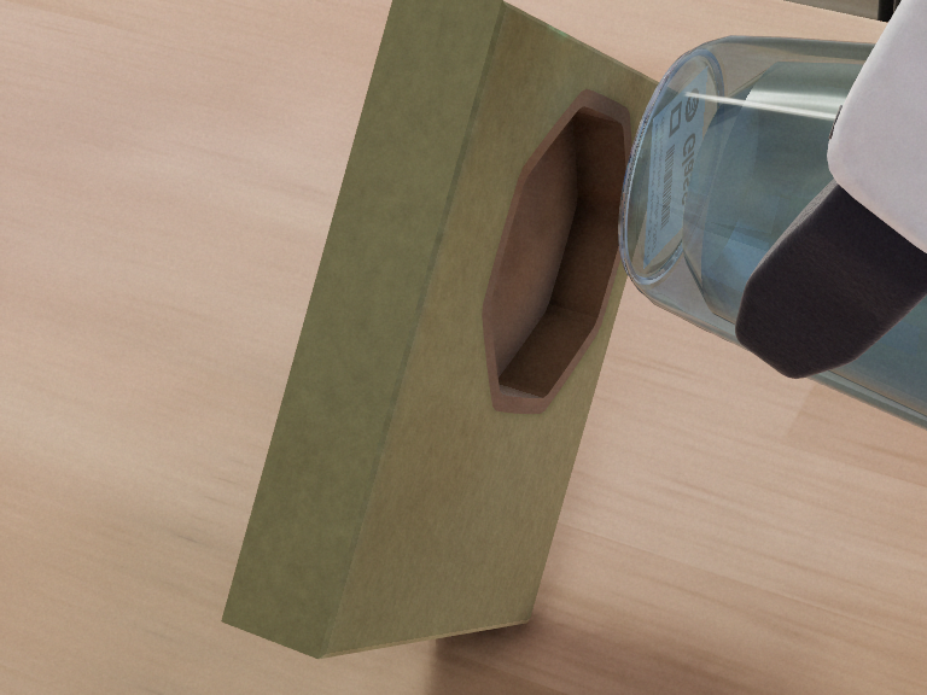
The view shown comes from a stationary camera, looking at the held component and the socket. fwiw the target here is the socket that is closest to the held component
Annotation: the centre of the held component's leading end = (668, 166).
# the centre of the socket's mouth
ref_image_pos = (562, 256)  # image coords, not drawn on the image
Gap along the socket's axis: 12.0 mm

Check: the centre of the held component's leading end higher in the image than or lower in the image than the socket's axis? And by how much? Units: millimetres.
Higher, 22.0 mm

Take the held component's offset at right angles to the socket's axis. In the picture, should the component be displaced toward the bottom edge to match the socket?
Yes
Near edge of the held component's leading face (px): (628, 151)
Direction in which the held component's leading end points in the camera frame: [-0.88, -0.28, 0.39]

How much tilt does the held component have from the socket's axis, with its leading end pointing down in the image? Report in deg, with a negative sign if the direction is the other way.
0
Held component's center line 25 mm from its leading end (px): (789, 198)
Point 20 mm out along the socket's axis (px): (658, 283)

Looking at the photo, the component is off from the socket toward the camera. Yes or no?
No

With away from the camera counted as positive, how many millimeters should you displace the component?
-10.5 mm
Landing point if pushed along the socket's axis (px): (612, 151)
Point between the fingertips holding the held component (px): (832, 245)
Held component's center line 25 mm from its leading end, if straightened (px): (789, 197)

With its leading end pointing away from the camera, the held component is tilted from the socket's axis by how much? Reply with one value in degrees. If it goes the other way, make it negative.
-1
